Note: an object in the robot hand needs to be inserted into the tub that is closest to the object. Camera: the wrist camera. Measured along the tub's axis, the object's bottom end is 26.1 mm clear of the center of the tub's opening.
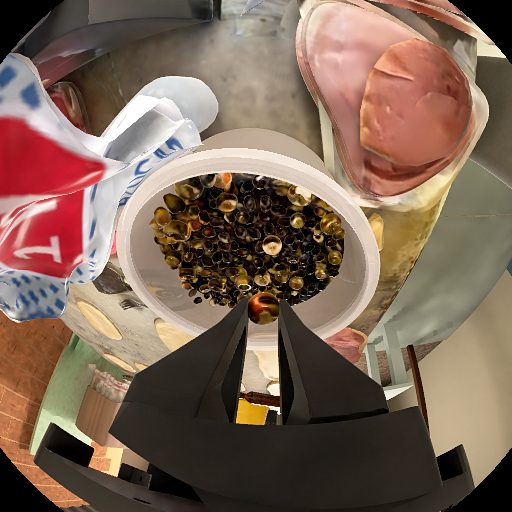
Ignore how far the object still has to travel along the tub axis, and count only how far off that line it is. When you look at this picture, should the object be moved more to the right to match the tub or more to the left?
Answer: left
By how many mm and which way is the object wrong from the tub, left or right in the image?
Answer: 13.5 mm right
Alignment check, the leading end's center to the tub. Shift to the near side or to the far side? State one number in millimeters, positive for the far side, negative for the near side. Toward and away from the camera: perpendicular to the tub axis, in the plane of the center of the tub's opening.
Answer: 29.2
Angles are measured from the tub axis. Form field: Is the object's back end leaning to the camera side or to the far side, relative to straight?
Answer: The back end leans 23° to the camera side.
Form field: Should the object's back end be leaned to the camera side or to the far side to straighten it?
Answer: The back end should be leaned 23° to the far side.
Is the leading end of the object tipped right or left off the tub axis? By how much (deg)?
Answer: 7 degrees left
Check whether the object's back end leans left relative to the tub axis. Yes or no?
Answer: No
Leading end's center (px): [262, 305]
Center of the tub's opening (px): [241, 295]
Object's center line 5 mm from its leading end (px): [263, 310]
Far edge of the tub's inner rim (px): [238, 345]
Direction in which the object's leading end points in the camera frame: [-0.07, -0.35, 0.93]
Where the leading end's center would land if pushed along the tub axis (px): [265, 270]
